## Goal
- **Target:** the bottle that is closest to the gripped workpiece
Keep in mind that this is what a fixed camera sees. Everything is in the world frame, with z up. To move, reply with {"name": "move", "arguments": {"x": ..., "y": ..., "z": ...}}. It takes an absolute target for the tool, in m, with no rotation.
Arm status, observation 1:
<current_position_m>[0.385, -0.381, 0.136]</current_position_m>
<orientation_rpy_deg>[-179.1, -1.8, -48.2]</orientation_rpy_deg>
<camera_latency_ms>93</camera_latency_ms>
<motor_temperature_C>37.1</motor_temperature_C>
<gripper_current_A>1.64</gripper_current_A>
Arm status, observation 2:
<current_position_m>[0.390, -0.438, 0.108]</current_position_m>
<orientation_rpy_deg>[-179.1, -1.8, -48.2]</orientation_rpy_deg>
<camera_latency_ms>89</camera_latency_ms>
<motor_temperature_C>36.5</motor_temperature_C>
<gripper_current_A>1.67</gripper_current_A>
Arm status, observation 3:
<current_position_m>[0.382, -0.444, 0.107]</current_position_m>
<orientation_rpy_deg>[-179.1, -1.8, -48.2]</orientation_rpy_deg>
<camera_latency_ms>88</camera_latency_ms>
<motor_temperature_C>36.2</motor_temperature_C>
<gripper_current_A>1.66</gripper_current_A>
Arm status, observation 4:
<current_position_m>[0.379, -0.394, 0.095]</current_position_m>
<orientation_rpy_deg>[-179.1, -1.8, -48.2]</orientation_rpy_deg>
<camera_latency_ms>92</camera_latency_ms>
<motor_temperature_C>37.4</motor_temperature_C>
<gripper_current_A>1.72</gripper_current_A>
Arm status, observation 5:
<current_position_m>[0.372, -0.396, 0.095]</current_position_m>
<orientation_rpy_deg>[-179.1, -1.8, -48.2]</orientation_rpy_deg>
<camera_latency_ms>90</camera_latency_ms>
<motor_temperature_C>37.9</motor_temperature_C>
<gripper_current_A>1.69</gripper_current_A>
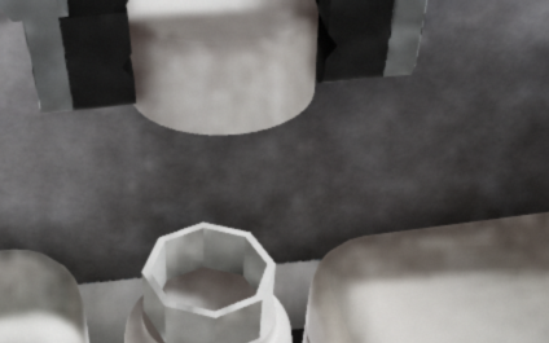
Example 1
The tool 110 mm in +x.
{"name": "move", "arguments": {"x": 0.482, "y": -0.396, "z": 0.095}}
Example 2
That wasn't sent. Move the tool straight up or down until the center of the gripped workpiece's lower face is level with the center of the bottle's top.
{"name": "move", "arguments": {"x": 0.372, "y": -0.396, "z": 0.062}}
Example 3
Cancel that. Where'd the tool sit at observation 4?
[0.379, -0.394, 0.095]
